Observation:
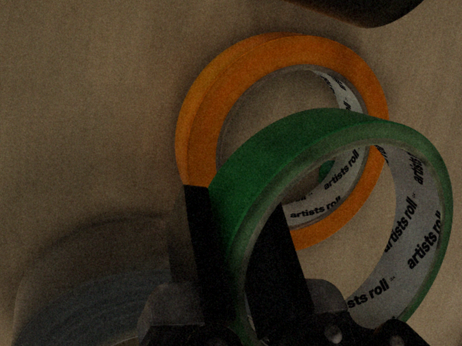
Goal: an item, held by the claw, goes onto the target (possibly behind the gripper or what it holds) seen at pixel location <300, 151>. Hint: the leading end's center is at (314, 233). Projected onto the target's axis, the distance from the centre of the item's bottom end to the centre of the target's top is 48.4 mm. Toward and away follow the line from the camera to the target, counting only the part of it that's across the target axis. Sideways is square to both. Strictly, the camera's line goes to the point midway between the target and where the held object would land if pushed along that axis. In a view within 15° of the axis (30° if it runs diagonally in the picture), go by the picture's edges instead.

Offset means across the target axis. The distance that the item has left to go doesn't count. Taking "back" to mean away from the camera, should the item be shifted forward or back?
back
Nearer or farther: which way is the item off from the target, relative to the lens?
Nearer
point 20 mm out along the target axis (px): (322, 165)
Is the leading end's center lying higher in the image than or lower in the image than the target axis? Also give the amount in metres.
lower, 0.0231 m
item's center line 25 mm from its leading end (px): (357, 264)
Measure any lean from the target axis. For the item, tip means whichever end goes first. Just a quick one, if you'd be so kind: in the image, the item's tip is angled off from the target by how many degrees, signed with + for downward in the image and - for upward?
+3°
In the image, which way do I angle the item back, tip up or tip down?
Tip up
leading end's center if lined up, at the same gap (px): (362, 189)
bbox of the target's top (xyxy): [184, 34, 389, 254]
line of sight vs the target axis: 34°
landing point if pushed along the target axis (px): (261, 184)
